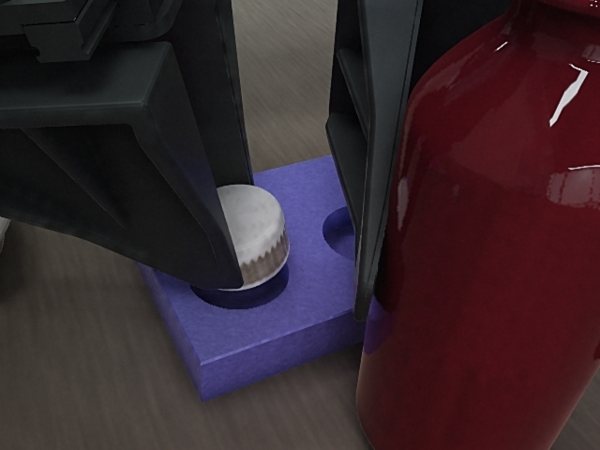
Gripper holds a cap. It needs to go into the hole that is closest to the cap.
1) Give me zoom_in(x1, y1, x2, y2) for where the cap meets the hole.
zoom_in(110, 130, 330, 350)
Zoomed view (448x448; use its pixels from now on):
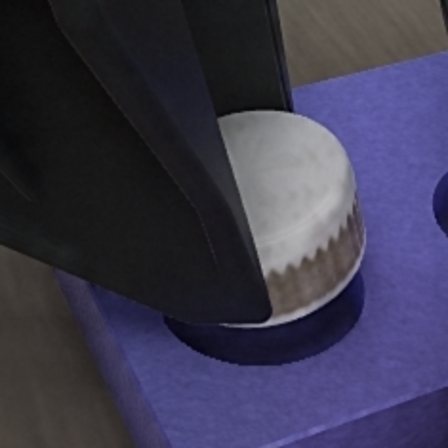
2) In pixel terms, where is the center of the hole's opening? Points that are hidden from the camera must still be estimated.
(261, 290)
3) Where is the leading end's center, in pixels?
(264, 249)
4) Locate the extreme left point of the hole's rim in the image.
(156, 290)
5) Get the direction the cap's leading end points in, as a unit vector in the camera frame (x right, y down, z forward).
[0.11, 0.71, 0.70]
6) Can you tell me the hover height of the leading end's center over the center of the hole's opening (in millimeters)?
5.9 mm
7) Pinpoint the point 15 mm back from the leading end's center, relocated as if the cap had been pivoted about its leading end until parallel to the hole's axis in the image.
(264, 168)
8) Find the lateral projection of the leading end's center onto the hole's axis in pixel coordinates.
(261, 260)
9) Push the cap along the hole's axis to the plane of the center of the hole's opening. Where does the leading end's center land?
(264, 278)
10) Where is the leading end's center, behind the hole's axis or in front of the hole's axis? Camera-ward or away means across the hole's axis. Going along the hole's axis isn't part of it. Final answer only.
Behind
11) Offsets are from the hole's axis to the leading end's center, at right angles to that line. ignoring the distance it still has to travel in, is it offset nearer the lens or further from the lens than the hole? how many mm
further from the lens, 2.5 mm
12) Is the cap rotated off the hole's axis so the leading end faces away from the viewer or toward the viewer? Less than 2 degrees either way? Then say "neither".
Away
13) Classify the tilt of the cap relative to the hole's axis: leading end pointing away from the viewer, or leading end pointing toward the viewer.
Away
